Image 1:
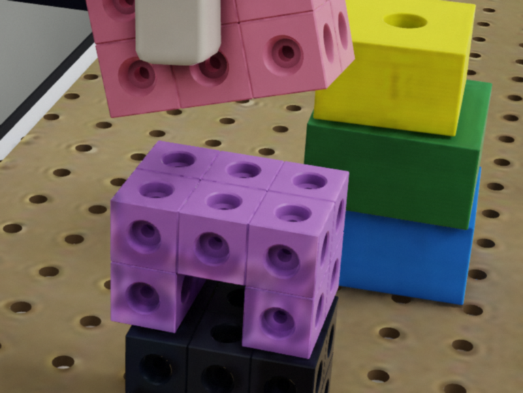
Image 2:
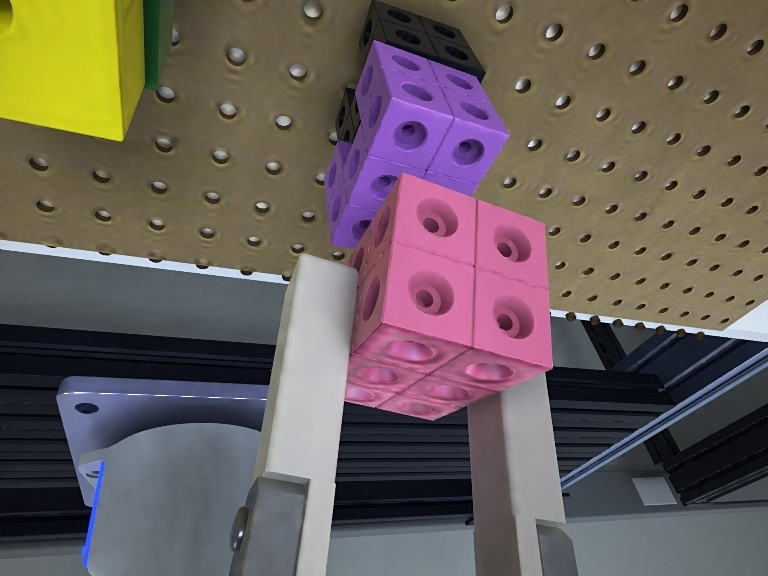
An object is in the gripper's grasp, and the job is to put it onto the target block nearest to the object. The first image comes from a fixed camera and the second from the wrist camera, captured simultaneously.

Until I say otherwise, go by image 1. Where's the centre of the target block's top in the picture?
[233, 184]
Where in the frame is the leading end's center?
[236, 88]
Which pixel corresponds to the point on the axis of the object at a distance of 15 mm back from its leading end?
[226, 34]
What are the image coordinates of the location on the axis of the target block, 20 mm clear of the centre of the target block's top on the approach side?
[236, 120]
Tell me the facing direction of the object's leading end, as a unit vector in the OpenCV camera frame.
[0.18, 0.95, 0.24]
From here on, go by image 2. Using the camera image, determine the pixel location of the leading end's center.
[425, 255]
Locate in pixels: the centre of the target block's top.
[413, 194]
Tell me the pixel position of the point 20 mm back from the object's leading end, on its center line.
[420, 315]
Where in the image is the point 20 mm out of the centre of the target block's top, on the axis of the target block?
[425, 234]
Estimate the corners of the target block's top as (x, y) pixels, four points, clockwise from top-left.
[391, 96], [512, 134], [429, 264], [329, 246]
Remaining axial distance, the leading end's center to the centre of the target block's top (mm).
28.8 mm
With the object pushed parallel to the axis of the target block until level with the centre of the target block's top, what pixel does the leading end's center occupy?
[408, 195]
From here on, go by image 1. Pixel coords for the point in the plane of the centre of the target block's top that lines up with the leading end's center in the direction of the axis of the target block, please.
[231, 181]
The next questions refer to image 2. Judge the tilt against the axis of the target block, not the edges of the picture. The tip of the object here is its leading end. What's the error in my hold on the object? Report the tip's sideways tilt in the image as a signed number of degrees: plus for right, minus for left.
17°
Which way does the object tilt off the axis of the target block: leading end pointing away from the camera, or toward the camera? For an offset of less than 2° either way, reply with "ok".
toward
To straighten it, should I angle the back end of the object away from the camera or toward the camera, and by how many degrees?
Toward the camera, 8 degrees
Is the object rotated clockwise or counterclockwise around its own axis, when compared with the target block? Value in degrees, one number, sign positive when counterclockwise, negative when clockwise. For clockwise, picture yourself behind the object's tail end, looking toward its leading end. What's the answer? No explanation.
1
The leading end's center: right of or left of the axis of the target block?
left
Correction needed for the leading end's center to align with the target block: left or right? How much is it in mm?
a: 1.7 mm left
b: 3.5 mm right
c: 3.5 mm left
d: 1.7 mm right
d
